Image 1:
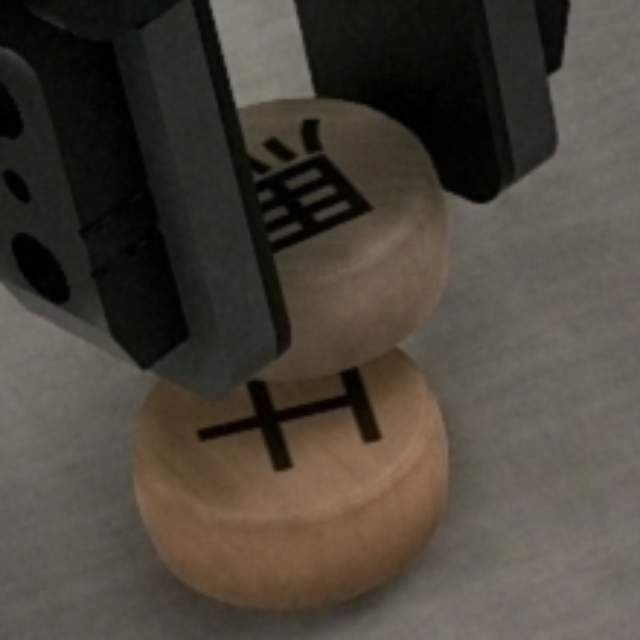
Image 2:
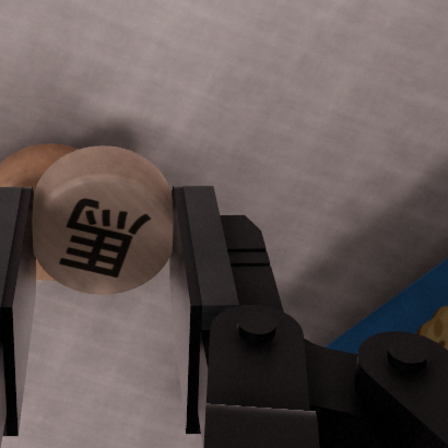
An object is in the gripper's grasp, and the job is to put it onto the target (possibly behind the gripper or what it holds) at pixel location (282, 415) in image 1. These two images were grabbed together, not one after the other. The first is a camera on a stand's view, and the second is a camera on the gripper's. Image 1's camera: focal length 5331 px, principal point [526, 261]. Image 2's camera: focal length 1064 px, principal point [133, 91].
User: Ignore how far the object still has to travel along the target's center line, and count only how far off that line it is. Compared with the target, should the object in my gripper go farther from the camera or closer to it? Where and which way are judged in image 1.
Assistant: It should go closer to the camera.
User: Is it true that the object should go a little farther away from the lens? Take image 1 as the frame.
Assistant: No
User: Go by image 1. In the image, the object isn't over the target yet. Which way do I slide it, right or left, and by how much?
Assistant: Left, 3.2 mm
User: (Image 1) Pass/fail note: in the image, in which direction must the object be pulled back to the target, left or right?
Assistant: Left
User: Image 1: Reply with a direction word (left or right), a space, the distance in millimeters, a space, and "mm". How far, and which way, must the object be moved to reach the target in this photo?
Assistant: left 3.2 mm
